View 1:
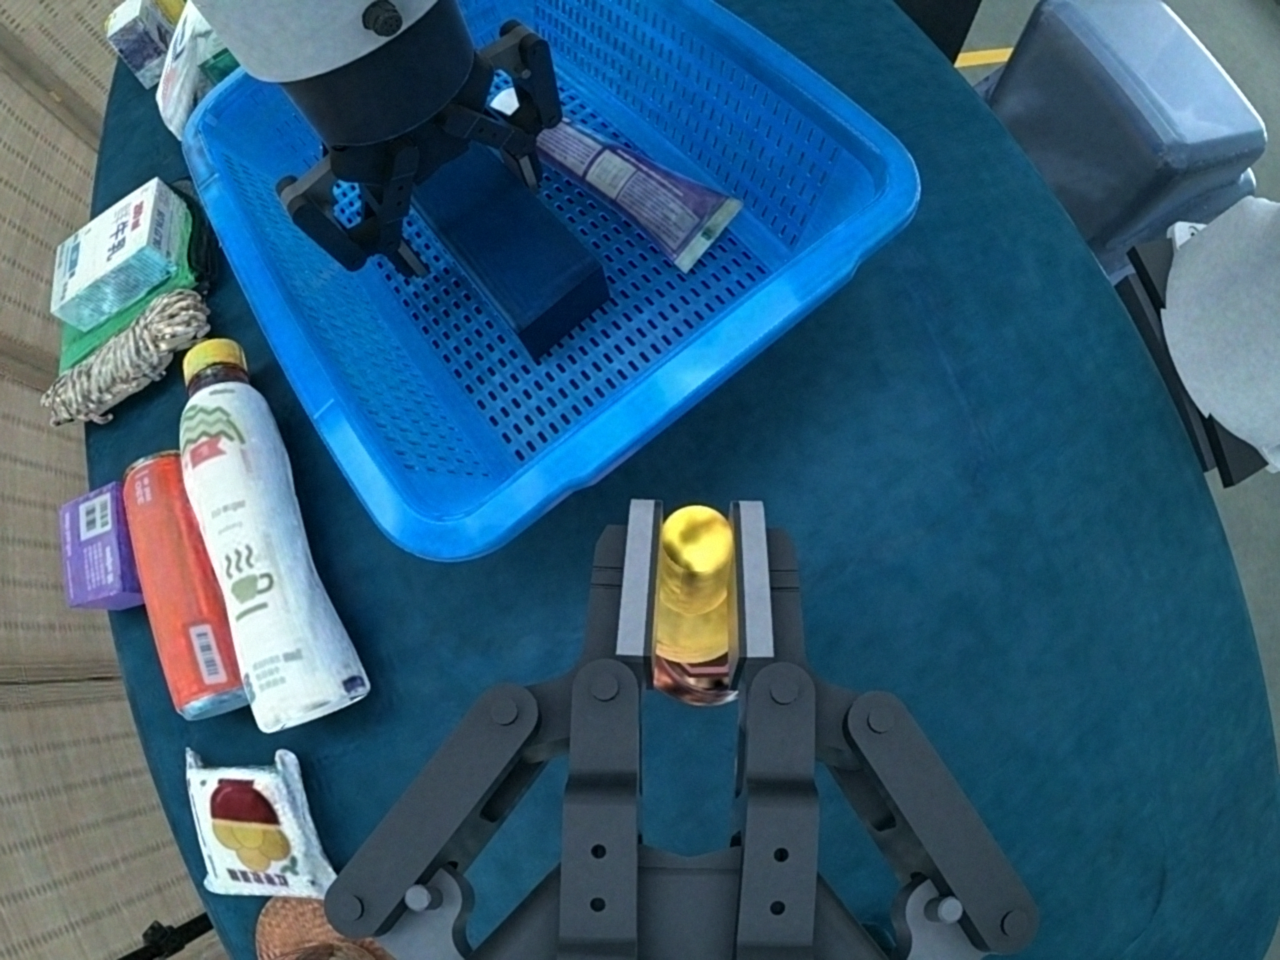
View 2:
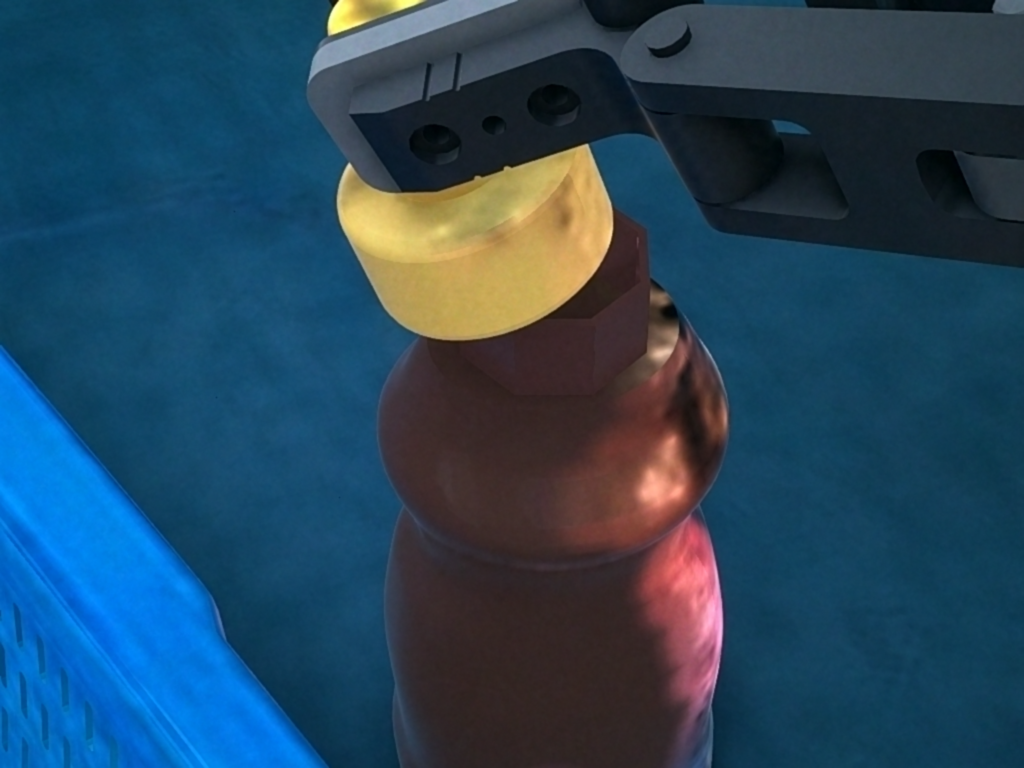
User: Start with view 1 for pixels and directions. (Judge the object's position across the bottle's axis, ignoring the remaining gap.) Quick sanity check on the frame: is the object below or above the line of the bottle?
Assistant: Above
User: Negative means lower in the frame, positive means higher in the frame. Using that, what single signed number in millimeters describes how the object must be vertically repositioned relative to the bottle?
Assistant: -8.2 mm
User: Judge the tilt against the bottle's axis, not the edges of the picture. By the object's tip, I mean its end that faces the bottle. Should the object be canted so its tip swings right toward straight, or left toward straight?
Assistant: Right
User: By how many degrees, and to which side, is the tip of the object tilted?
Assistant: 2° to the left
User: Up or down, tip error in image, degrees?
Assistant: Down 18°
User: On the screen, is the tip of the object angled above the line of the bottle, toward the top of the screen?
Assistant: No
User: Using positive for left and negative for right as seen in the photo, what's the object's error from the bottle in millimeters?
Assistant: +5.4 mm
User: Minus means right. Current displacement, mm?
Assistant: 5.4 mm
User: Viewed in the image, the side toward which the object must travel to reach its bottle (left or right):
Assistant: Right
